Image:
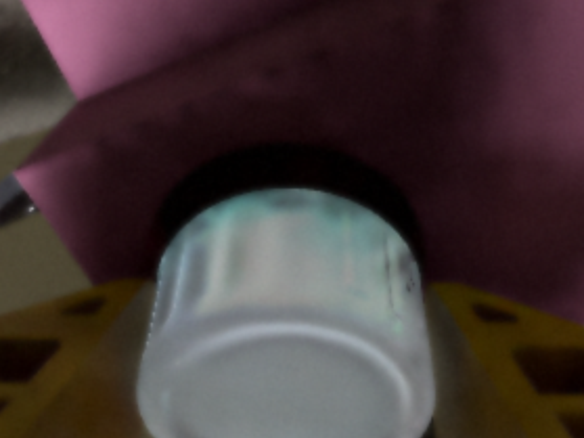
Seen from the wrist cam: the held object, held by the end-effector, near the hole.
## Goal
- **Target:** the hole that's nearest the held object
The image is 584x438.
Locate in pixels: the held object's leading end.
(288, 293)
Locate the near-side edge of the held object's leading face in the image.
(292, 186)
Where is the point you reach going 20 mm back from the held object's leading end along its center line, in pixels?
(286, 395)
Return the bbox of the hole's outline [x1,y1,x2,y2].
[145, 143, 426, 369]
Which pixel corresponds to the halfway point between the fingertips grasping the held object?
(286, 304)
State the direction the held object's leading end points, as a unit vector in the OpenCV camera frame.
[0.01, -0.48, 0.88]
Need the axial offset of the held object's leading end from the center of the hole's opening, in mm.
3.0 mm
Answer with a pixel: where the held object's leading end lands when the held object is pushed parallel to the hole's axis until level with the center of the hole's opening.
(289, 282)
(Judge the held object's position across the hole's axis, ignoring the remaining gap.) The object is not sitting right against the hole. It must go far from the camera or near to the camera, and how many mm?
Near to the camera, by 3.3 mm.
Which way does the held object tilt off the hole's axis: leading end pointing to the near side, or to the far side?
near side
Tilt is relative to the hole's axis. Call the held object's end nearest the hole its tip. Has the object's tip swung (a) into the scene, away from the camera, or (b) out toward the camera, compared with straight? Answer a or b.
b
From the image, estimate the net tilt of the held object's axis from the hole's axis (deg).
4°
